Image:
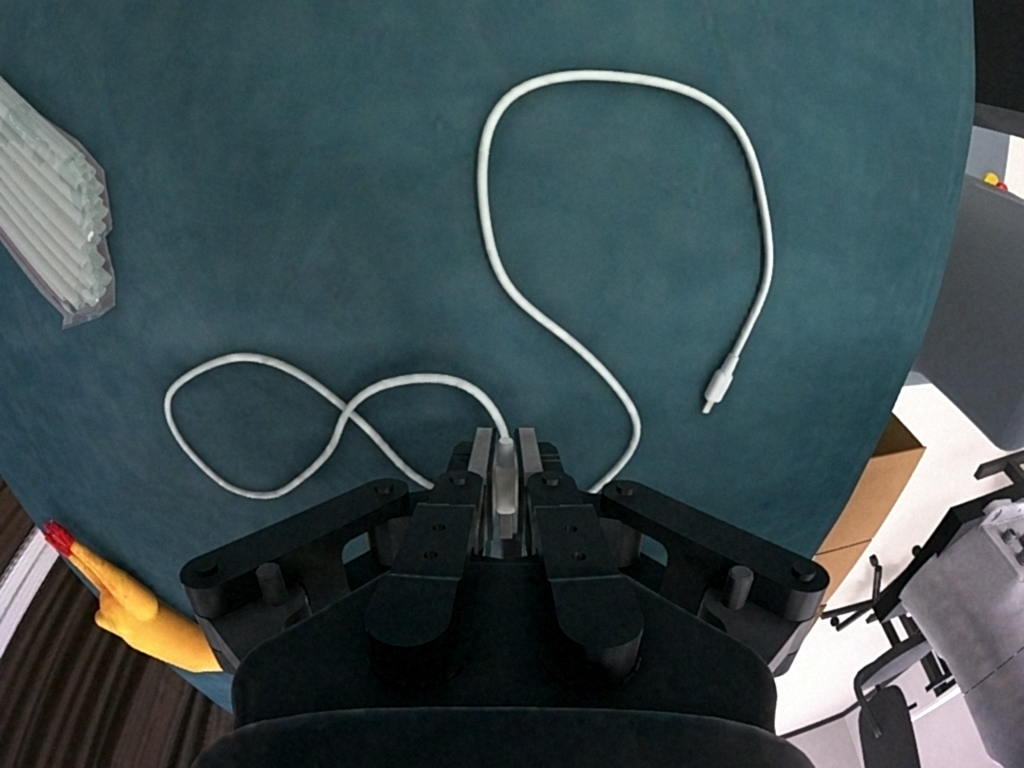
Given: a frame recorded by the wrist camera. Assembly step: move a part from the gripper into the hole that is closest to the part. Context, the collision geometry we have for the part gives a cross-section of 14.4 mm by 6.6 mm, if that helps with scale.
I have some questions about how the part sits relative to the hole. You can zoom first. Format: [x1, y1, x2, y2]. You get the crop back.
[420, 370, 630, 580]
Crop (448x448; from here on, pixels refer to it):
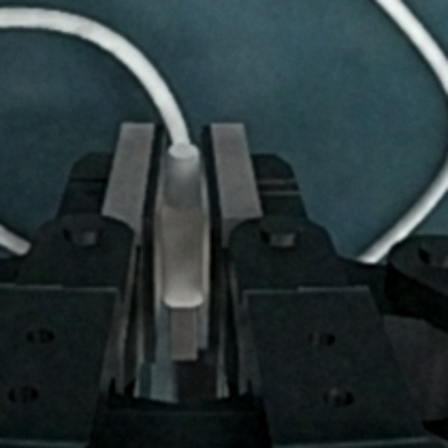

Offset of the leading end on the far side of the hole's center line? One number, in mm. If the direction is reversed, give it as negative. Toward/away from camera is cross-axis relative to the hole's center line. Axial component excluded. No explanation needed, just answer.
0.1

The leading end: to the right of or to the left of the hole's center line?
left

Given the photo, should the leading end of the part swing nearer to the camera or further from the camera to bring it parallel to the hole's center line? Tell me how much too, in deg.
further, 5.5°
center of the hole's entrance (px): (197, 385)
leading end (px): (182, 333)
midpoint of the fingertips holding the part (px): (182, 198)
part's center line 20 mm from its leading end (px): (182, 240)
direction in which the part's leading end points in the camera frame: [-0.01, 0.89, 0.46]
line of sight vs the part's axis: 45.3°
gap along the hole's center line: 14.3 mm
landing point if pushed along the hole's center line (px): (183, 384)
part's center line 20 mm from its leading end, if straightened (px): (180, 249)
